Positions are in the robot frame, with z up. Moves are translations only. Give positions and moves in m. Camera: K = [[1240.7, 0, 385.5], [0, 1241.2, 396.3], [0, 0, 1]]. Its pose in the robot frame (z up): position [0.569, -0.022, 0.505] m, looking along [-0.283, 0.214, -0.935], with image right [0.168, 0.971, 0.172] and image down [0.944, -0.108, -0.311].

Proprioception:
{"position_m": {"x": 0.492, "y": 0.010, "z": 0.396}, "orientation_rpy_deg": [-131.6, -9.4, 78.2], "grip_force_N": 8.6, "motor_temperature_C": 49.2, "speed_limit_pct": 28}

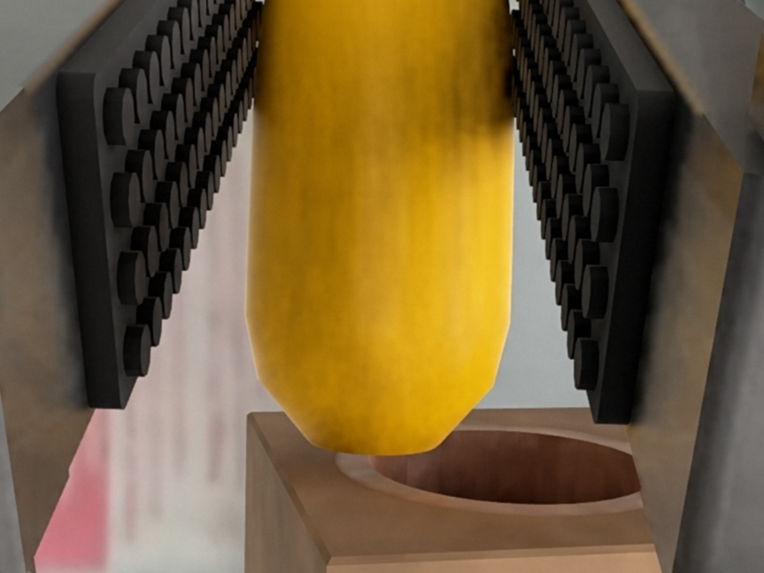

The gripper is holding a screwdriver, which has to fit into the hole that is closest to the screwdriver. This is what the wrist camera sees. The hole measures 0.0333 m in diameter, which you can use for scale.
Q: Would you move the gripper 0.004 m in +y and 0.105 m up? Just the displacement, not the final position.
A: {"x": 0.000, "y": 0.004, "z": 0.105}
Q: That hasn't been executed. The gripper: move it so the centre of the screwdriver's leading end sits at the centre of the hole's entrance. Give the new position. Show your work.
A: Now at {"x": 0.492, "y": 0.010, "z": 0.396}
Move by {"x": 0.003, "y": 0.017, "z": -0.007}
x: 0.492 + 0.003 = 0.495
y: 0.010 + 0.017 = 0.027
z: 0.396 - 0.007 = 0.389
=> {"x": 0.495, "y": 0.027, "z": 0.389}
